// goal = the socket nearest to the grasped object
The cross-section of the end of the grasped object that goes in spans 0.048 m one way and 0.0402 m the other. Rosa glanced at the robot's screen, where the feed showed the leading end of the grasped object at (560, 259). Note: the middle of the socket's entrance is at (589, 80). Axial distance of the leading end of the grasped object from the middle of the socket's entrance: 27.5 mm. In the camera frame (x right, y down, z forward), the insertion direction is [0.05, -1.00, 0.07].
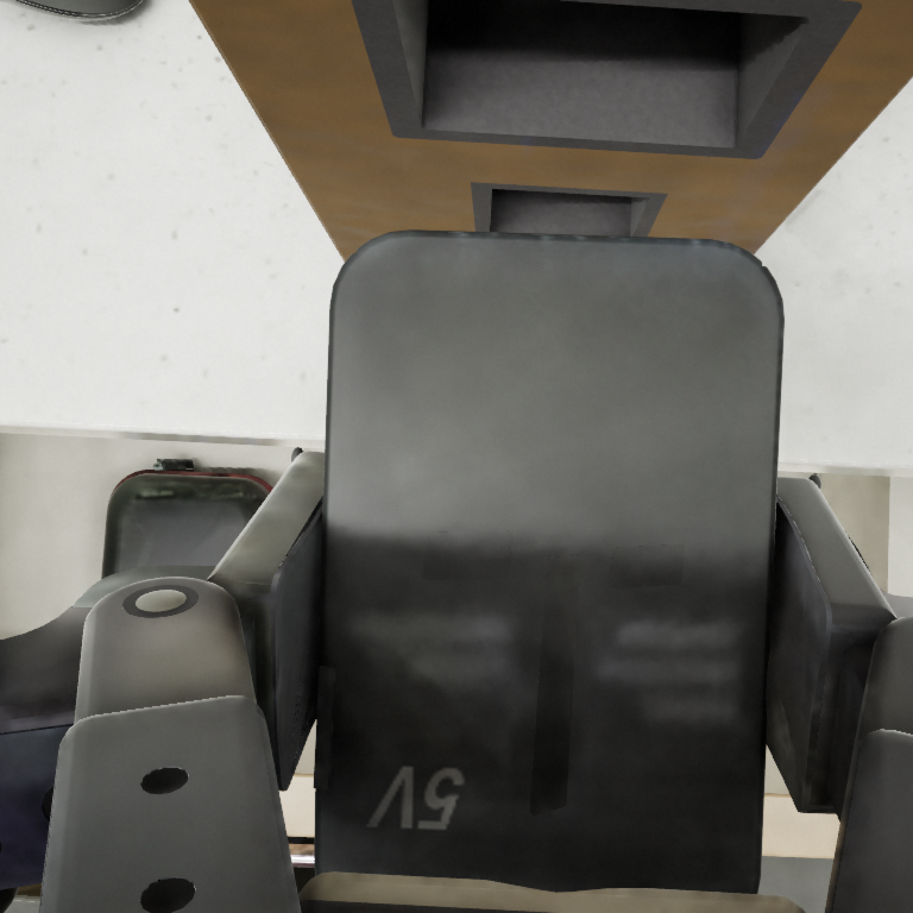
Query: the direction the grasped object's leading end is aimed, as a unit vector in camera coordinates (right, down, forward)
[0.04, -1.00, -0.03]
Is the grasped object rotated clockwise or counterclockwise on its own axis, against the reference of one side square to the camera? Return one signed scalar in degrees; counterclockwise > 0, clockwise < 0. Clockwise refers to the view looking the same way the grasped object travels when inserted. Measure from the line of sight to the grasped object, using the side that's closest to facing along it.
-1
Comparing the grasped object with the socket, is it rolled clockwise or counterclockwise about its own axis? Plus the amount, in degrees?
counterclockwise, 1°
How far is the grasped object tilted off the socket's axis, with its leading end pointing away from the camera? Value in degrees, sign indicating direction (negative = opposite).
-6
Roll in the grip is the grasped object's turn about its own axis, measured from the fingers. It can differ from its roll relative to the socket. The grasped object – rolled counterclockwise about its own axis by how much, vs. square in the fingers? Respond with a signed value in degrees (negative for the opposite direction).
0
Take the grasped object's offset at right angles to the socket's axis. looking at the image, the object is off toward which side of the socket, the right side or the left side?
the left side
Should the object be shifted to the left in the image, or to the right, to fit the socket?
It should be shifted to the right.
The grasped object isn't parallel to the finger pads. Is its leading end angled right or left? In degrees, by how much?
left, 1°
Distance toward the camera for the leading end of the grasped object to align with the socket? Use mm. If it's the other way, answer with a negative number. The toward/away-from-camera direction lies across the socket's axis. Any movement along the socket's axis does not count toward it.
-10.4
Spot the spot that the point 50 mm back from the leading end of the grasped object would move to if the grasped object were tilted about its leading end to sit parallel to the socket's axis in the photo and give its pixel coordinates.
(541, 671)
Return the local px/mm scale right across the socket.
7.4
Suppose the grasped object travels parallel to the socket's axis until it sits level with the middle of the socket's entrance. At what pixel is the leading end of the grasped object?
(570, 43)
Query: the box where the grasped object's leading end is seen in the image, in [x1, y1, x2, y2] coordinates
[371, 221, 757, 287]
